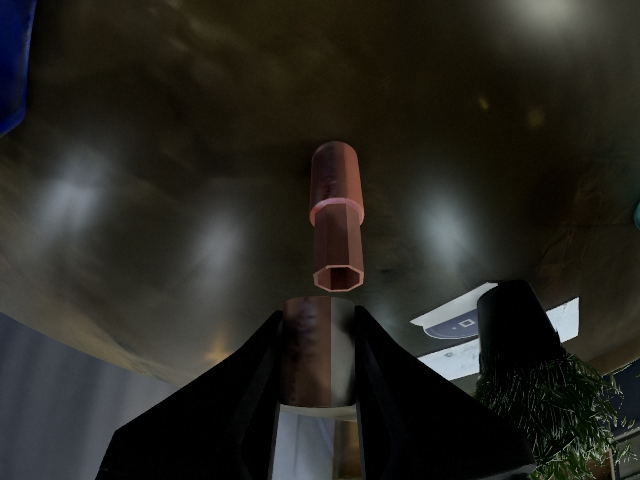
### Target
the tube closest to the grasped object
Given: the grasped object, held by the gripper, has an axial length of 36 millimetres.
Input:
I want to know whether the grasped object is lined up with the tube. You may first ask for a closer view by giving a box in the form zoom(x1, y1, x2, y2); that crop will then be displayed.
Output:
zoom(200, 200, 450, 450)
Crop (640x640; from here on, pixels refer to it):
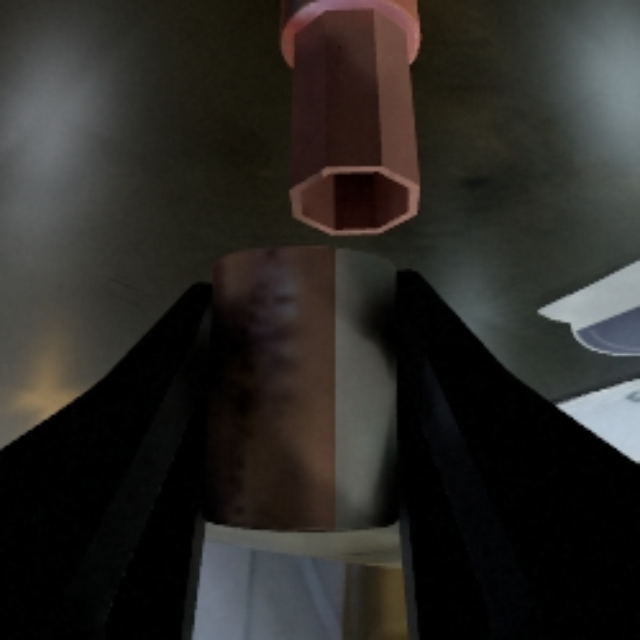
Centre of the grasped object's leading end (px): (304, 267)
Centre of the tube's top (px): (355, 202)
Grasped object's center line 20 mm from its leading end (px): (302, 409)
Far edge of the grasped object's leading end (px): (307, 285)
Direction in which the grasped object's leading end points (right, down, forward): [0.01, -0.91, 0.41]
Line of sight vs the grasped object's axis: 77 deg
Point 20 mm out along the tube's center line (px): (358, 323)
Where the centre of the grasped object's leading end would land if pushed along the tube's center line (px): (305, 191)
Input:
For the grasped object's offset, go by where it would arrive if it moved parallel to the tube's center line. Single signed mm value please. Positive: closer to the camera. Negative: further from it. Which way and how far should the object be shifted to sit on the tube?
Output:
-3.4
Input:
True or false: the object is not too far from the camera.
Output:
True
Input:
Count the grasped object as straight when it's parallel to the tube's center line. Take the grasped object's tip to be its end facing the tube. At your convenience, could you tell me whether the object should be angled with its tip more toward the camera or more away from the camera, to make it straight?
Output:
Away
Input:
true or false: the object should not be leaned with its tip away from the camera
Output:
false
